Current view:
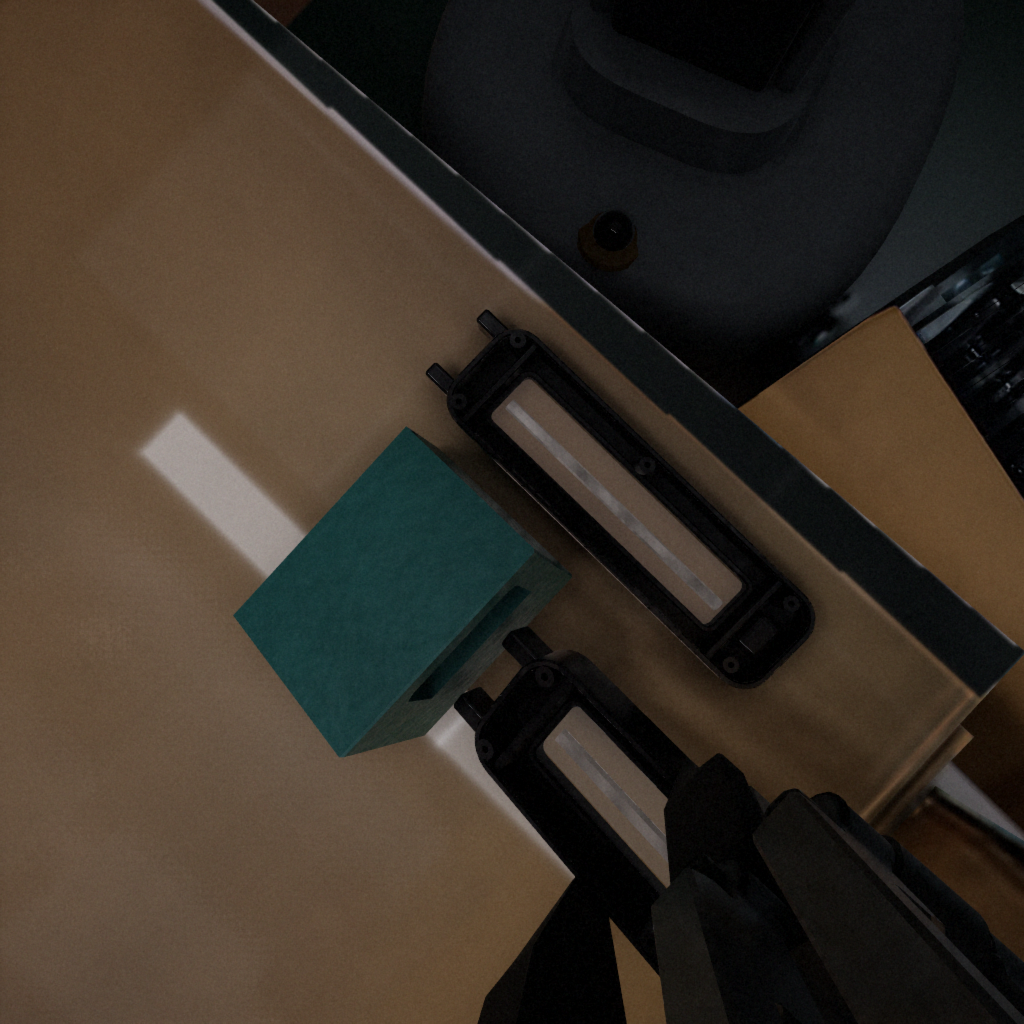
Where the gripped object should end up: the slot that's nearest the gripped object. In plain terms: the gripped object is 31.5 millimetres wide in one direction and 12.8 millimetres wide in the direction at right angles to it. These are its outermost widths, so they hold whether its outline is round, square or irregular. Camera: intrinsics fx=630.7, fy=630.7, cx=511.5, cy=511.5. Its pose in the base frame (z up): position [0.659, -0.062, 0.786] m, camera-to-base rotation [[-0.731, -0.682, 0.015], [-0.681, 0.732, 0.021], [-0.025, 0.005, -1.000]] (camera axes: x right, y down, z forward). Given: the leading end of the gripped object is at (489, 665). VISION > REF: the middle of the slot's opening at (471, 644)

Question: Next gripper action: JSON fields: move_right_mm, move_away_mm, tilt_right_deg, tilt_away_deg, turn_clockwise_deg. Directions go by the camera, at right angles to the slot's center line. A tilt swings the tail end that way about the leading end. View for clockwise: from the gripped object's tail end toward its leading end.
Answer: {"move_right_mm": 0.1, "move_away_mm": -14.8, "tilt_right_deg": 0, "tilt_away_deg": 1, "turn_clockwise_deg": 17}

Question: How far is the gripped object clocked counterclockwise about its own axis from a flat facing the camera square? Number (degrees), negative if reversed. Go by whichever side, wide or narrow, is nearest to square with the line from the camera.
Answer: 30

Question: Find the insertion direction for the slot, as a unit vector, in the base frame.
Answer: [0.94, 0.00, -0.34]

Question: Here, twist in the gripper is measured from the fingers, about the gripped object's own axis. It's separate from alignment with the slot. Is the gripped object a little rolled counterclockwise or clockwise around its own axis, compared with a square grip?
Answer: counterclockwise

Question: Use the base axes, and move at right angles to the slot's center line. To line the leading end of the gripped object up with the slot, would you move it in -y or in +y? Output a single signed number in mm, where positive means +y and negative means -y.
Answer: -3.3

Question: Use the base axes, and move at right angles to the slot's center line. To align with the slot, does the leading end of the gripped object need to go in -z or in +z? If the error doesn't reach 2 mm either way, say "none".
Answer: +z

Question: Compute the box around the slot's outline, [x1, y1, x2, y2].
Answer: [404, 584, 531, 702]

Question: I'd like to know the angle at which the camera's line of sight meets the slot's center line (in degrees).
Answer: 75°

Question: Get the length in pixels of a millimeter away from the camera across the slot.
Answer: 1.2

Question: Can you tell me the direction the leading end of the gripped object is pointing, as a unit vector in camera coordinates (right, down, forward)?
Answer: [-0.68, -0.63, 0.38]

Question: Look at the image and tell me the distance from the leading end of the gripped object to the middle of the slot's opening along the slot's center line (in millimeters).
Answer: 2.6 mm

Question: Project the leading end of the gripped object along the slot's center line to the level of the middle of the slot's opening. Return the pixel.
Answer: (481, 656)
